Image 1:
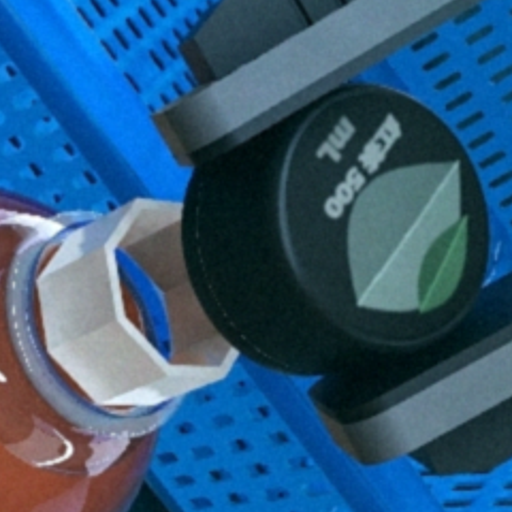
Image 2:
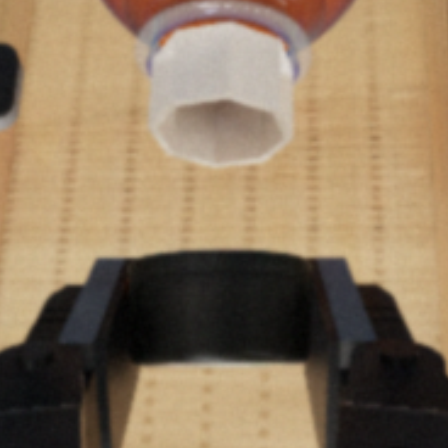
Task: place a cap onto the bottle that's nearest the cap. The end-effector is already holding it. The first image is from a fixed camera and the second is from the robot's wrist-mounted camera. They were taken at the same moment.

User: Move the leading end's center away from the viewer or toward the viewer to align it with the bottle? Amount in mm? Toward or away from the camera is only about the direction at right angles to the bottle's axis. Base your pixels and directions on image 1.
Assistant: away, 4.0 mm
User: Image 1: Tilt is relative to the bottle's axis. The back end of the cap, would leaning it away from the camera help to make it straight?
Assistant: Yes
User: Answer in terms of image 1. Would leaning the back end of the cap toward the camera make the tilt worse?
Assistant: Yes
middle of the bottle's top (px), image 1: (181, 288)
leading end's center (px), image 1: (292, 245)
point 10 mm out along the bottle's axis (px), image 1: (235, 263)
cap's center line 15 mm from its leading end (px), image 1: (375, 218)
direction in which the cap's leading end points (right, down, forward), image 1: [-0.43, 0.16, 0.89]
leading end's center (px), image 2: (219, 263)
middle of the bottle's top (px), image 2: (221, 134)
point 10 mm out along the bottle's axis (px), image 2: (219, 185)
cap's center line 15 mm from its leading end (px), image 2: (220, 352)
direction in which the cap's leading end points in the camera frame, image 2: [-0.01, -0.99, 0.15]
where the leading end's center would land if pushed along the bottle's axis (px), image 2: (223, 145)
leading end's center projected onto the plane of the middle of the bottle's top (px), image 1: (163, 303)
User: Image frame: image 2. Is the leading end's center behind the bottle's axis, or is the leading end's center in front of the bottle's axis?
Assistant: behind
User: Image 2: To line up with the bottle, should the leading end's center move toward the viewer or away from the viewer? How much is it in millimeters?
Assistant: toward, 4.0 mm
